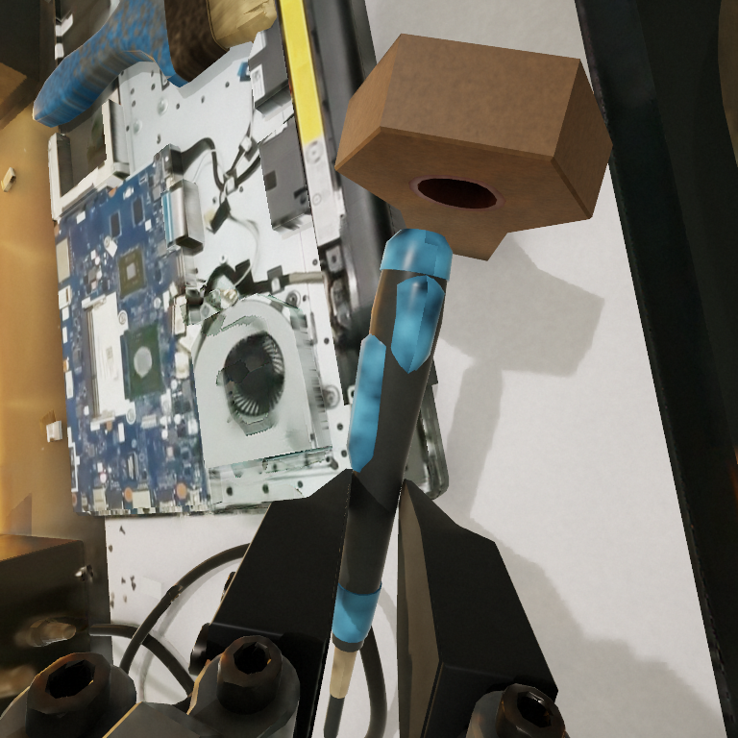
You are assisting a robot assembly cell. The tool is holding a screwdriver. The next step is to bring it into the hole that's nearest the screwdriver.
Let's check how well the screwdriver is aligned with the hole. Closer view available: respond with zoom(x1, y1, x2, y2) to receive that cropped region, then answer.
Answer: zoom(260, 70, 710, 520)
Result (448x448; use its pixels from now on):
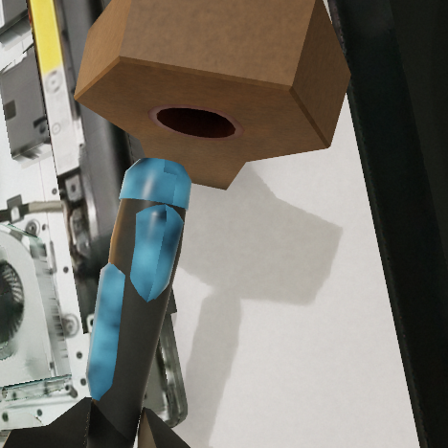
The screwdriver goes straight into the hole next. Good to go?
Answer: No. Tilt the screwdriver's back end 3° left, pivoting on its leading end. Shift the screwdriver 5 mm right. Then guide it straight in.
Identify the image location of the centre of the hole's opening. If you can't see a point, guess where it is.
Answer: (196, 123)
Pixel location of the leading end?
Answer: (161, 163)
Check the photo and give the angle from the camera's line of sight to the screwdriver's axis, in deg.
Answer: 79°
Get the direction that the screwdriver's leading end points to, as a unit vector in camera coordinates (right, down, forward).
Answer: [0.17, -0.98, -0.12]
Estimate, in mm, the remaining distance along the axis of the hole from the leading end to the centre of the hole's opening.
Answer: 10 mm
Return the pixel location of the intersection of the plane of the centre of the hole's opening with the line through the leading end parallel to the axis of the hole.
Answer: (172, 118)
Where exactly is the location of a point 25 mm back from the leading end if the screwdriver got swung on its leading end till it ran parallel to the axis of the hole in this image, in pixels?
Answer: (133, 274)
